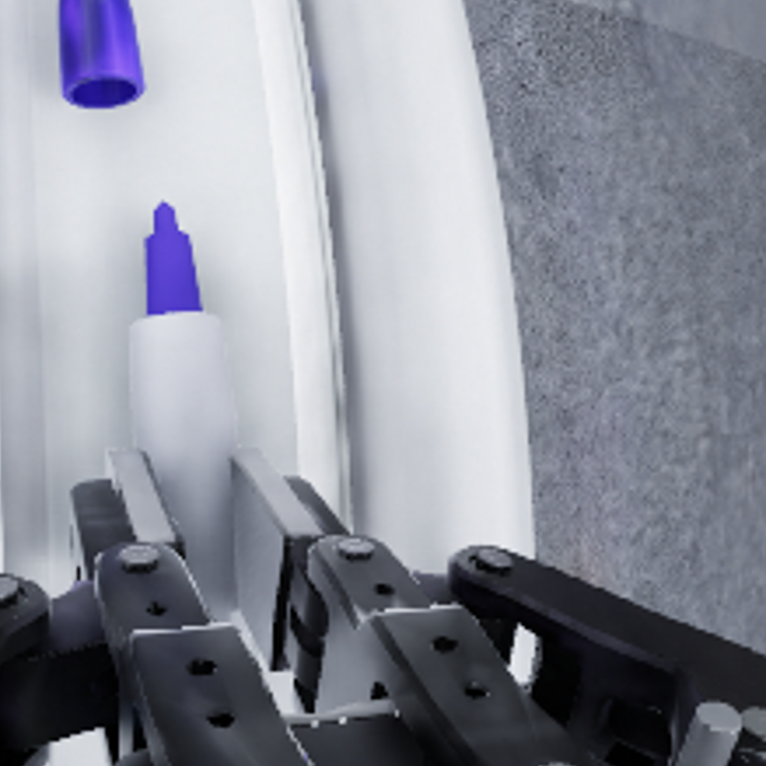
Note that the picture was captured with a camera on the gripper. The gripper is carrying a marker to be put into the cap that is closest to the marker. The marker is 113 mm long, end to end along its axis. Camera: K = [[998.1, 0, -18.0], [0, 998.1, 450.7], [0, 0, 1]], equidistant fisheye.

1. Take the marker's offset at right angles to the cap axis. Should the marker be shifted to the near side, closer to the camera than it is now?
Yes

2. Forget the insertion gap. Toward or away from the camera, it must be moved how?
Toward the camera

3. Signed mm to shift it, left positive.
8 mm

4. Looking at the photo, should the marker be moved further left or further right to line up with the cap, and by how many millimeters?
Further left, 8 mm
